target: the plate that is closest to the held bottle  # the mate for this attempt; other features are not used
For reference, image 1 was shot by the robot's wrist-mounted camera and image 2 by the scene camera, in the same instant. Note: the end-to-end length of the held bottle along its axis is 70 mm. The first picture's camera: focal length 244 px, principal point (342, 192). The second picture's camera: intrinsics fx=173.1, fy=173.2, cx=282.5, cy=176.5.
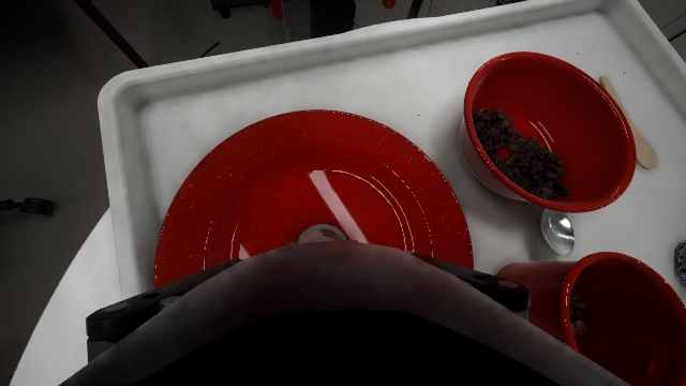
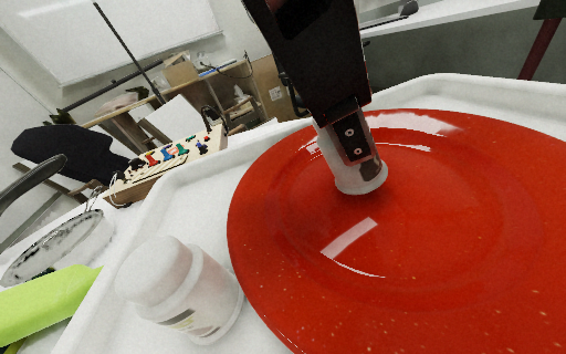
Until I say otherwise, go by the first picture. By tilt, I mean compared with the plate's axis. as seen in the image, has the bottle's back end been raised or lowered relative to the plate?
it's been lowered.

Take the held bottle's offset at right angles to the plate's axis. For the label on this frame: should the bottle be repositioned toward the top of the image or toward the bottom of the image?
Top

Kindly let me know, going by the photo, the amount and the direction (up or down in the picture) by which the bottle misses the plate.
Down, 3 mm

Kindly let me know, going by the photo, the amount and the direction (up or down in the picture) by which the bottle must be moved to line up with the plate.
Up, 3 mm

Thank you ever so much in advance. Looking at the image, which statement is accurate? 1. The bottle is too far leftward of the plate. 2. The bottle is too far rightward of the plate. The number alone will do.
1
